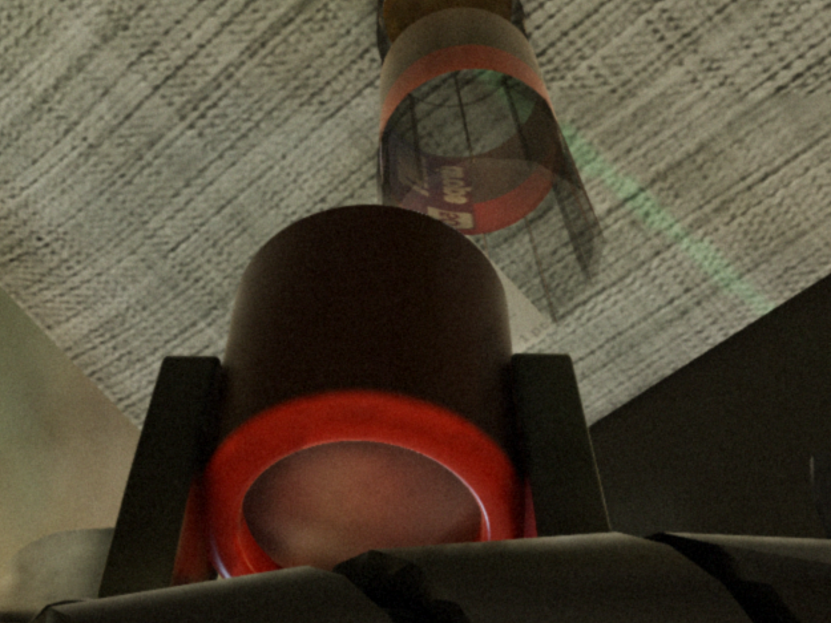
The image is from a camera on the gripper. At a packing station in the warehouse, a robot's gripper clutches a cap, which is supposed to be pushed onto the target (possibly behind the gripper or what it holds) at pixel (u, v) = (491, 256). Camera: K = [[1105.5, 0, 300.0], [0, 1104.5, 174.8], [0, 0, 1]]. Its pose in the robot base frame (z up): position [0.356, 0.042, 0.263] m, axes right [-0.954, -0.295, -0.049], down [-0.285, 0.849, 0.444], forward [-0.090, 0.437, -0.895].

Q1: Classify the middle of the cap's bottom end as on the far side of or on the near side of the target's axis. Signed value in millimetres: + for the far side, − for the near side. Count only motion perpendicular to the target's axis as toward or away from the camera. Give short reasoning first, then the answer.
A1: Leading end at [370, 321], target at [491, 256]
Gap along the axis ≈ 11.9 mm
Pushed straight on, it lands at [369, 276]
Its miss has a component of 8.0 px to the far side
Scale that way ≈ 5.77 px/mm
Offset = 8.0 / 5.77 = 1.4 mm
So: 1.4

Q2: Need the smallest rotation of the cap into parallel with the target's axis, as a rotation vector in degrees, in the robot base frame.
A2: [4, 0, 0]

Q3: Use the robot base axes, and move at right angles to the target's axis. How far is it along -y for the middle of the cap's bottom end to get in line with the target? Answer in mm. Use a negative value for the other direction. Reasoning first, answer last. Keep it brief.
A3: Move right ≈ 18.2 mm, along [-0.90, -0.43, 0.00]
Move to the far side ≈ -1.4 mm, along [-0.43, 0.90, 0.00]
y: 18.2 × -0.43 + -1.4 × 0.9 = -9.1 mm
So: 9.1

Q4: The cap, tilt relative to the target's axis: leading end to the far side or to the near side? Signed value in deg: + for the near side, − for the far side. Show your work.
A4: If it were straight, the cap would be seen about 34° from end-on
It's seen about 37° from end-on
Its rear end leans 37 - 34 = 3° to the far side, so its leading end points to the near side
So: 3

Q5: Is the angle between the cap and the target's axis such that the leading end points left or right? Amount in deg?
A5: right, 1 deg

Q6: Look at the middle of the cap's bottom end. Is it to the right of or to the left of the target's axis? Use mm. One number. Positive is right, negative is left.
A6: -18.2

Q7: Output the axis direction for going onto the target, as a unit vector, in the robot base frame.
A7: [0.00, 0.00, -1.00]
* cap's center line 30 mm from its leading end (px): [367, 478]
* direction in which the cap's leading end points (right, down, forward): [0.06, -0.50, 0.87]
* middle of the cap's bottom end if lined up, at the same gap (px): [500, 300]
